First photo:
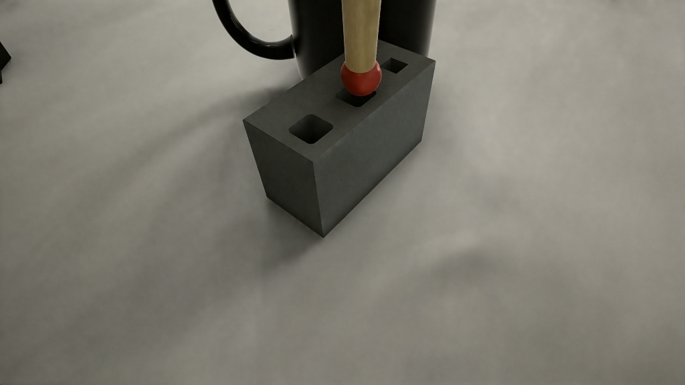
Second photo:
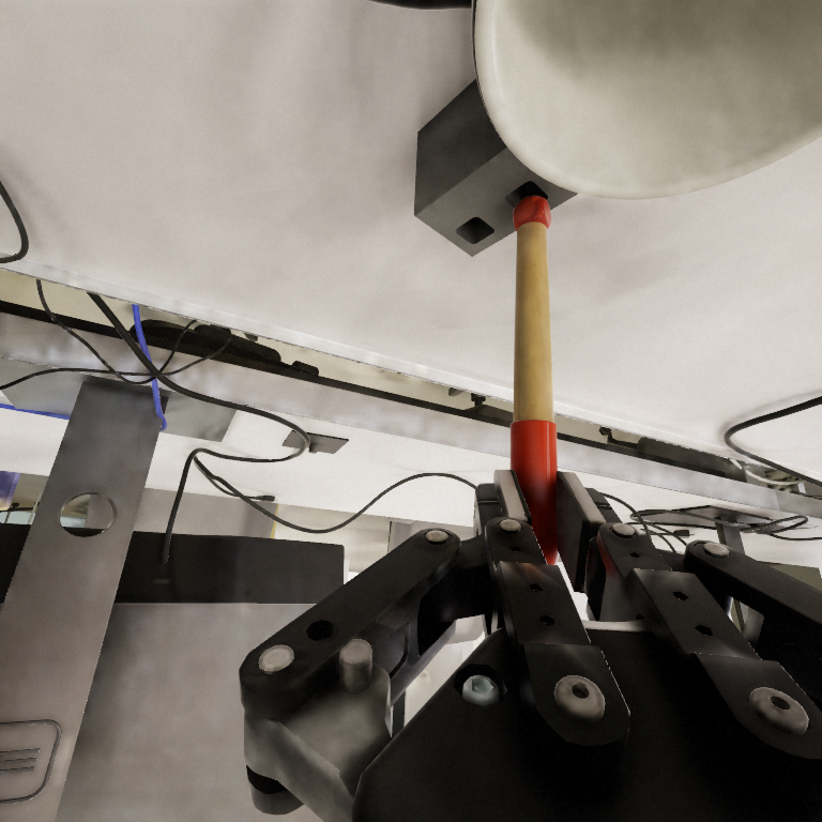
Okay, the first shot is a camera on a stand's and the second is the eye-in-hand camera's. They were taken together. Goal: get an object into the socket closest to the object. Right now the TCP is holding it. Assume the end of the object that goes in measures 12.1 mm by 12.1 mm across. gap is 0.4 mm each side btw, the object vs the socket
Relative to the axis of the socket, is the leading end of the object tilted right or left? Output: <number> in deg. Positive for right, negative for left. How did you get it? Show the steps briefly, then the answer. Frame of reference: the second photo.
Leading end at (532, 202)
50 mm back along its center line: (532, 324)
If it were straight, that would be at (538, 314)
The difference has a component of 6.8 px left
At about 2.92 px/mm, that's 6.8 / 2.92 = 2.3 mm
Its rear end leans asin(2.3 / 50) = 3° that way, so its leading end points right
Answer: 3

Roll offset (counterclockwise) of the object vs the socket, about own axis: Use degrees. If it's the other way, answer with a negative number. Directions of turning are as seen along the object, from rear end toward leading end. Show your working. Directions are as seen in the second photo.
Across its leading end, its midline runs from (517, 206) to (546, 197)
Matched to the socket, that would run from (519, 208) to (545, 195)
So it's rolled about 14° clockwise
Answer: -14

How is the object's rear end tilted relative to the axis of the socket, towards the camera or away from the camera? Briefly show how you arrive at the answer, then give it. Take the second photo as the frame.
If it were straight, the object would be seen about 47° from end-on
It's seen about 55° from end-on
Its rear end leans 55 - 47 = 8° away from the camera, so its leading end points towards the camera
Answer: Away
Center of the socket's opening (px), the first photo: (355, 94)
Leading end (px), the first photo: (360, 88)
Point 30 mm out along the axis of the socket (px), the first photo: (355, 17)
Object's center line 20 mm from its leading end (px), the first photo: (361, 43)
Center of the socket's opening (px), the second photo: (526, 198)
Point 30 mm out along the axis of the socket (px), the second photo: (529, 262)
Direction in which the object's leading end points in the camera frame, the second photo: [0.05, -0.98, 0.21]
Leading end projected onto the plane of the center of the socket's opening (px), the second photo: (531, 197)
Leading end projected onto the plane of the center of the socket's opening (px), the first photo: (360, 93)

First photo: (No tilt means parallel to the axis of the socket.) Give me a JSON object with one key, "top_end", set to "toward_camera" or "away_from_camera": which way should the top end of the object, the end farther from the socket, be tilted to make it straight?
{"top_end": "away_from_camera"}

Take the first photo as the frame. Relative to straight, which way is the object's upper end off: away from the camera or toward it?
Its upper end is off toward the camera.
